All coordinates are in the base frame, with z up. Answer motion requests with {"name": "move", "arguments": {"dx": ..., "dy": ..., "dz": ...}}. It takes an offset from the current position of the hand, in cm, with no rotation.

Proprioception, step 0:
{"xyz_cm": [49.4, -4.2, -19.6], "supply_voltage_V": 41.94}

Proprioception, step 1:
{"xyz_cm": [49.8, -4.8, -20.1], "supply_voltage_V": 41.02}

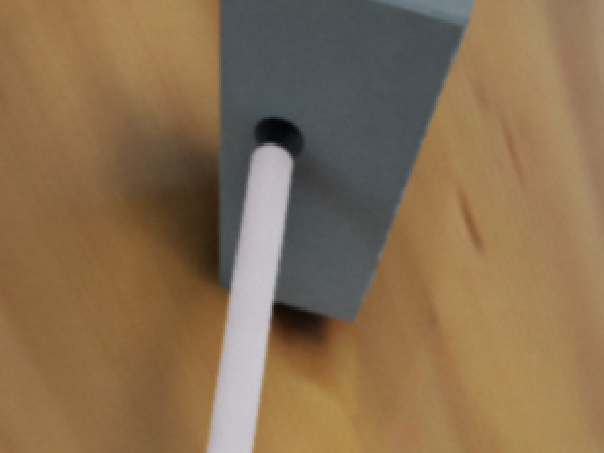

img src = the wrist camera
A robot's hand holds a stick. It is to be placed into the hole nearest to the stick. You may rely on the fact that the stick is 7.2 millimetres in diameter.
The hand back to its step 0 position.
{"name": "move", "arguments": {"dx": -0.4, "dy": 0.6, "dz": 0.5}}
